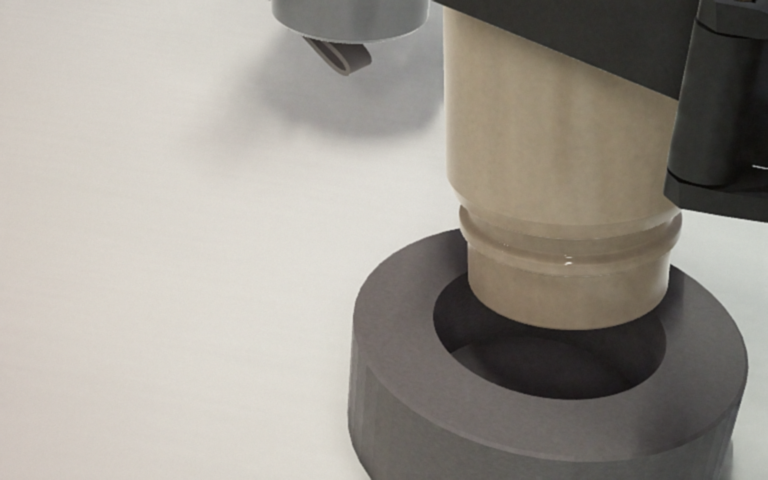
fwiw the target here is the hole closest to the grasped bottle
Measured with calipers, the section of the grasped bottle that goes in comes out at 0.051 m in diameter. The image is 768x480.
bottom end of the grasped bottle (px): [566, 277]
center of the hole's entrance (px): [549, 324]
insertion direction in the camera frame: [-0.06, 0.84, 0.53]
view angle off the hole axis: 55 degrees
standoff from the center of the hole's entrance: 4.1 mm
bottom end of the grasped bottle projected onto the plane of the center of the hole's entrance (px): [564, 292]
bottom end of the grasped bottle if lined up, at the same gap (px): [551, 309]
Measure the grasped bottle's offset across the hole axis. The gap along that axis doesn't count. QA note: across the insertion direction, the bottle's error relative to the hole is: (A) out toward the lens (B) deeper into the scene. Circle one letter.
B
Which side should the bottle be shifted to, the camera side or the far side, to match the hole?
The camera side, 14.3 mm.
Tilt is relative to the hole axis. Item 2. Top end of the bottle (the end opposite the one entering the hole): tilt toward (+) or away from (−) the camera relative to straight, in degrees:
-3°
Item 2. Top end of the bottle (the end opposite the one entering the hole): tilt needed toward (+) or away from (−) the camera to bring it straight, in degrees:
3°
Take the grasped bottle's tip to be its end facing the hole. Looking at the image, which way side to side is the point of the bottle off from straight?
Right
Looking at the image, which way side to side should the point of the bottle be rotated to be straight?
Left
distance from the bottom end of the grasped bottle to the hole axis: 14.5 mm
